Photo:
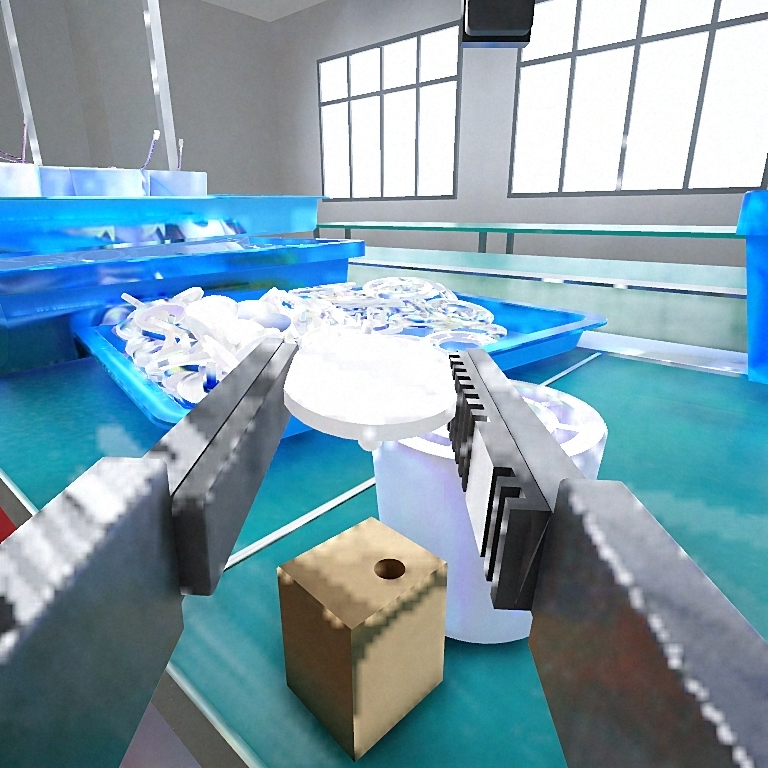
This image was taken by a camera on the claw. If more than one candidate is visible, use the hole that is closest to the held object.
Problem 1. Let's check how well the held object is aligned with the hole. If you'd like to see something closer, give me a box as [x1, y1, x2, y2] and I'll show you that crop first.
[160, 280, 540, 660]
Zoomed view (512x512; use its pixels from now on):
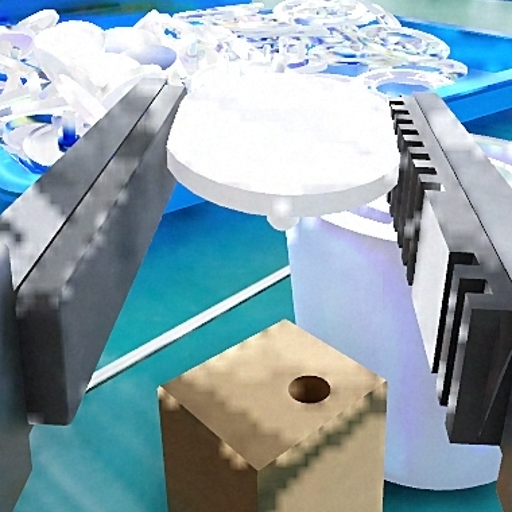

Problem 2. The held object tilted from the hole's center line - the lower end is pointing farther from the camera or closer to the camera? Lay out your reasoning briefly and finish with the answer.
If it were straight, the held object would be seen about 64° from end-on
It's seen about 53° from end-on
Its back end leans 64 - 53 = 11° closer to the camera, so its lower end points farther from the camera
=> farther

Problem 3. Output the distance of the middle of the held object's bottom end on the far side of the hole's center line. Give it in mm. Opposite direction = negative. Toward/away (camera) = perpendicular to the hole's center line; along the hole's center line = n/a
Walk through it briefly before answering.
Lower end at (283, 223), hole at (309, 389)
Gap along the axis ≈ 27.2 mm
Pushed straight in, it lands at (285, 382)
Its miss has a component of 7.3 px farther from the camera
Scale that way ≈ 4.28 px/mm
Offset = 7.3 / 4.28 = 1.7 mm
=> 1.7

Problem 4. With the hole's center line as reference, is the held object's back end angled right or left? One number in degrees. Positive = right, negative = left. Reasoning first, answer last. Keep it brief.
Lower end at (283, 223)
10 mm back along its center line: (285, 164)
If it were straight, that would be at (282, 158)
The difference has a component of 3.8 px right
At about 7.29 px/mm, that's 3.8 / 7.29 = 0.5 mm
Its back end leans asin(0.5 / 10) = 3° that way, so its lower end points left
=> 3

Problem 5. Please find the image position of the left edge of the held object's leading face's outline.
(266, 223)

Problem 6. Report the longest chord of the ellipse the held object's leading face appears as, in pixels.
32

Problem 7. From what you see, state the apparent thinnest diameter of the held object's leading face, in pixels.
19

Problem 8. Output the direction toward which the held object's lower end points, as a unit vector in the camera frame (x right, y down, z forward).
[-0.05, 0.87, 0.49]

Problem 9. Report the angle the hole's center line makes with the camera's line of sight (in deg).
51

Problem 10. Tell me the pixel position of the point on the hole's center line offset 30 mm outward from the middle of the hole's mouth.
(309, 210)

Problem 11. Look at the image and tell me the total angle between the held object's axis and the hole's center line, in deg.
11

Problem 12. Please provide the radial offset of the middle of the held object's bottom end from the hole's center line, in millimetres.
4.1
